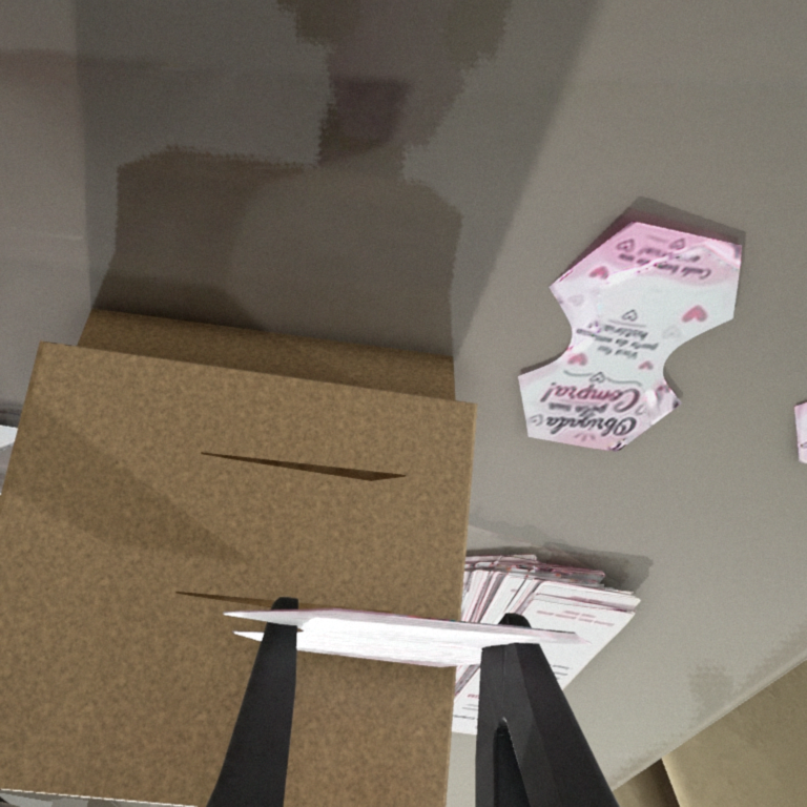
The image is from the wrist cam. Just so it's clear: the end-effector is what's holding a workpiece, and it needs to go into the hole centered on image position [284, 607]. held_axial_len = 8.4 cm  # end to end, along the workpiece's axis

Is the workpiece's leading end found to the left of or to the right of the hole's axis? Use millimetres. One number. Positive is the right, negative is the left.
16.4

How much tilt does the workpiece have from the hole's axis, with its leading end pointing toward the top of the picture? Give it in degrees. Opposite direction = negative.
-1

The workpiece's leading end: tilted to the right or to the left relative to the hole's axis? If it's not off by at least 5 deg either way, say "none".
none

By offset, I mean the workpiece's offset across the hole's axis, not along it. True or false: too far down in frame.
True

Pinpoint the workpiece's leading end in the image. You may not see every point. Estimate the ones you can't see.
(365, 657)

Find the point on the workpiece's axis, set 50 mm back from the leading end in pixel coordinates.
(405, 639)

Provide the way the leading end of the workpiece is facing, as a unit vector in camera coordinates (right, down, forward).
[-0.16, 0.33, 0.93]

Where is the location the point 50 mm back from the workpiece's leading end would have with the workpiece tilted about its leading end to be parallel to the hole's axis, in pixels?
(399, 649)

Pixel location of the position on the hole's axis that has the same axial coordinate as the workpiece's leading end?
(285, 601)

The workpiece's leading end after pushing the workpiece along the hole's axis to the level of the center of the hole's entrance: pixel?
(358, 659)
